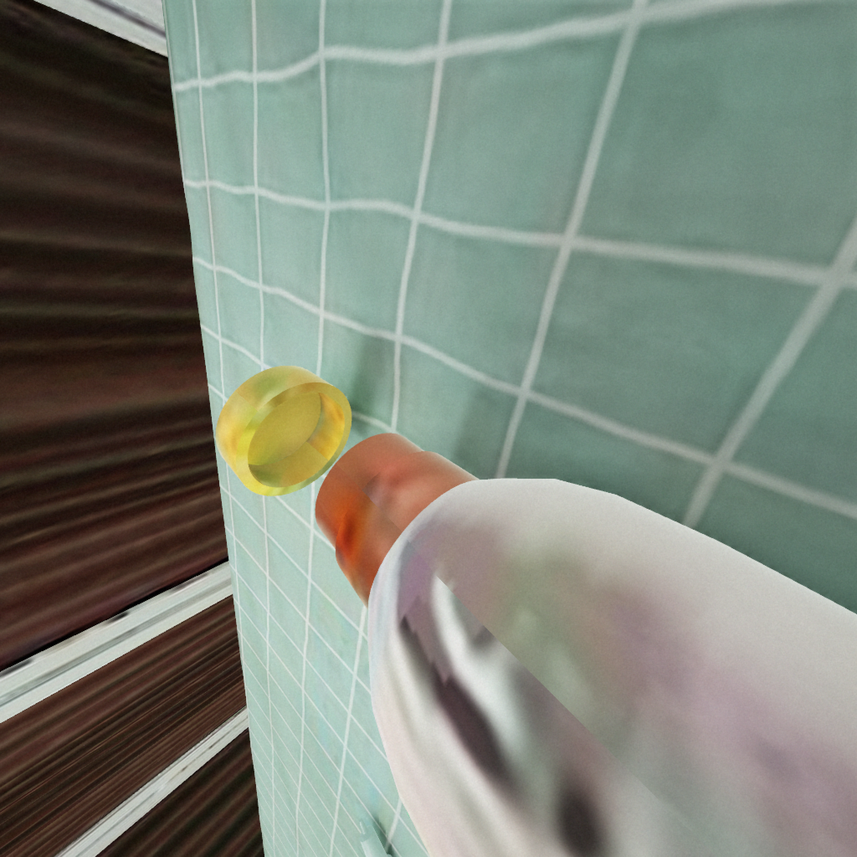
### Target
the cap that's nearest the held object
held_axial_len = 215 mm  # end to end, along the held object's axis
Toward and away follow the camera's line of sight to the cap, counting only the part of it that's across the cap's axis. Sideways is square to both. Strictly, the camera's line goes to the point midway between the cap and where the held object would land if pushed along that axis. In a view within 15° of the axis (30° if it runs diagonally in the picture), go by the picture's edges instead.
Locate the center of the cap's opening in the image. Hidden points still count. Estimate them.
(300, 441)
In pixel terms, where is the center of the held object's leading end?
(370, 487)
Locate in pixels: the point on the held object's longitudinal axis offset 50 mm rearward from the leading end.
(512, 616)
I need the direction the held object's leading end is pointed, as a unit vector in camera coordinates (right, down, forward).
[-0.67, -0.42, 0.62]
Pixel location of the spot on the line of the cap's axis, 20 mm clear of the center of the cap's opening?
(338, 472)
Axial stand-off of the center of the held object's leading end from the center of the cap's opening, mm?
33.1 mm
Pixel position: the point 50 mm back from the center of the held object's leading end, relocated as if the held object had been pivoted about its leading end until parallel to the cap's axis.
(522, 611)
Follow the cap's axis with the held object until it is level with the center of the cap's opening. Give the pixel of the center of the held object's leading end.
(303, 433)
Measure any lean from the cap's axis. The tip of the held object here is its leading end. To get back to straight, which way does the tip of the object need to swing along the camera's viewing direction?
Toward the camera
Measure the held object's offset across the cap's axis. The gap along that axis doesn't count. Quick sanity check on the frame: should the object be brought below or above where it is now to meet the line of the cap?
Below
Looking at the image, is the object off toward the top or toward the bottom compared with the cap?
It's off toward the top of the image.
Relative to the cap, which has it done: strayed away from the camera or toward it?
toward
